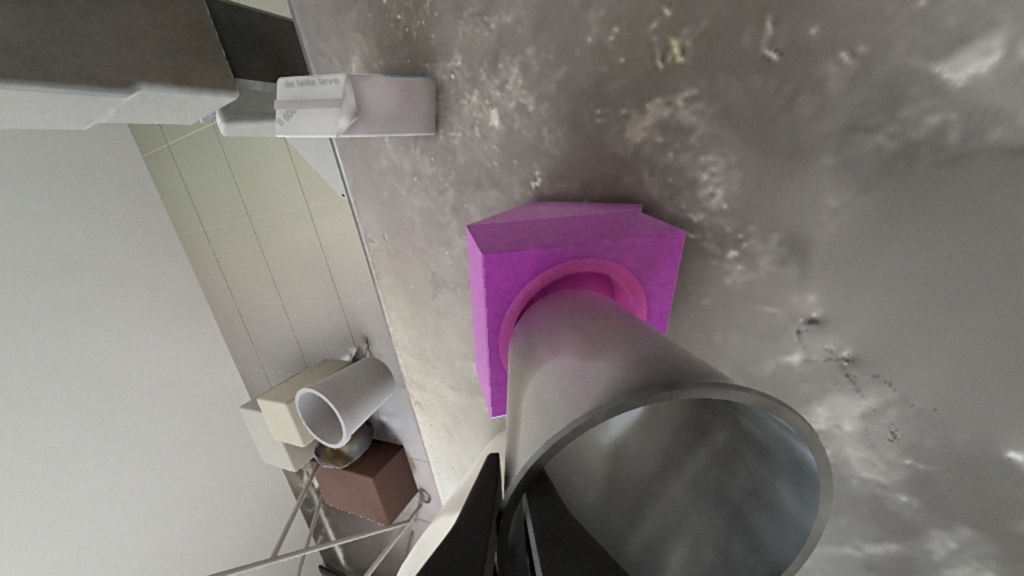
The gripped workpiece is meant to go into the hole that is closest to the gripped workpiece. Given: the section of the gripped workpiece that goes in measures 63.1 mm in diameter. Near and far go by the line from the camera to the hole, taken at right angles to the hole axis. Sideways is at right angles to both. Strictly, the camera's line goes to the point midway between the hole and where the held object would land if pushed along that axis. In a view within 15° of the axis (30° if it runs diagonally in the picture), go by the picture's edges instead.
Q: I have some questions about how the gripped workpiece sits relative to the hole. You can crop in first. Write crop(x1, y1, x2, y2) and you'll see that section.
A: crop(390, 126, 840, 576)
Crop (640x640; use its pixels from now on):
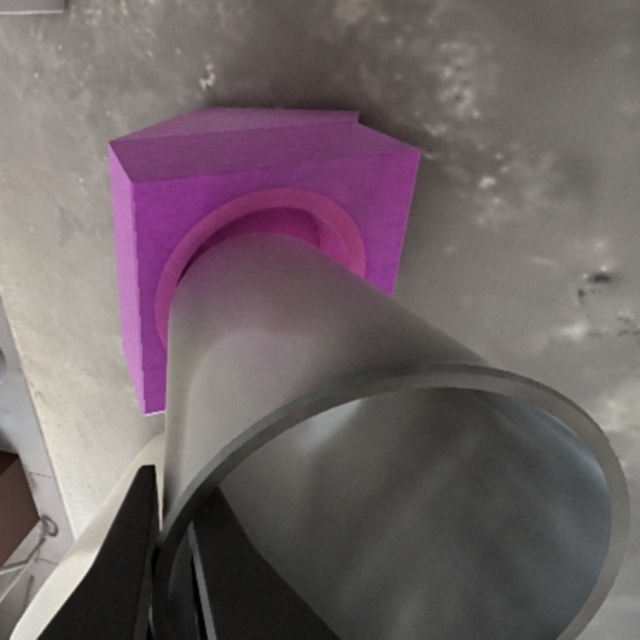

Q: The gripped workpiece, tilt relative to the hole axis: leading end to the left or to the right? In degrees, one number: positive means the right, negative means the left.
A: +4

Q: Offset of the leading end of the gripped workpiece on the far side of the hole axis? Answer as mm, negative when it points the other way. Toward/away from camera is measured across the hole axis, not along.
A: -4.4

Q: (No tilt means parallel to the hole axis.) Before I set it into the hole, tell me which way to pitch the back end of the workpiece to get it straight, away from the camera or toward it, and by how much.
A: Away from the camera by 12°

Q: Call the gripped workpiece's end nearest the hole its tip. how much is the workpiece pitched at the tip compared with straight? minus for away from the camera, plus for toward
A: -12°
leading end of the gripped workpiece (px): (255, 311)
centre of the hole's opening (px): (264, 294)
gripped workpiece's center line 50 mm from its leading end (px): (302, 403)
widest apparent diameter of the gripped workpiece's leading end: 171 px
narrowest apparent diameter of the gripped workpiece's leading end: 150 px
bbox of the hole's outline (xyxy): [173, 206, 349, 370]
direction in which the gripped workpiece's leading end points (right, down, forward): [-0.09, -0.31, 0.95]
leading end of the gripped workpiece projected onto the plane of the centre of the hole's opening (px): (245, 296)
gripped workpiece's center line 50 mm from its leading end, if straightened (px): (333, 419)
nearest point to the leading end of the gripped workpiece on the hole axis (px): (276, 309)
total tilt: 12°
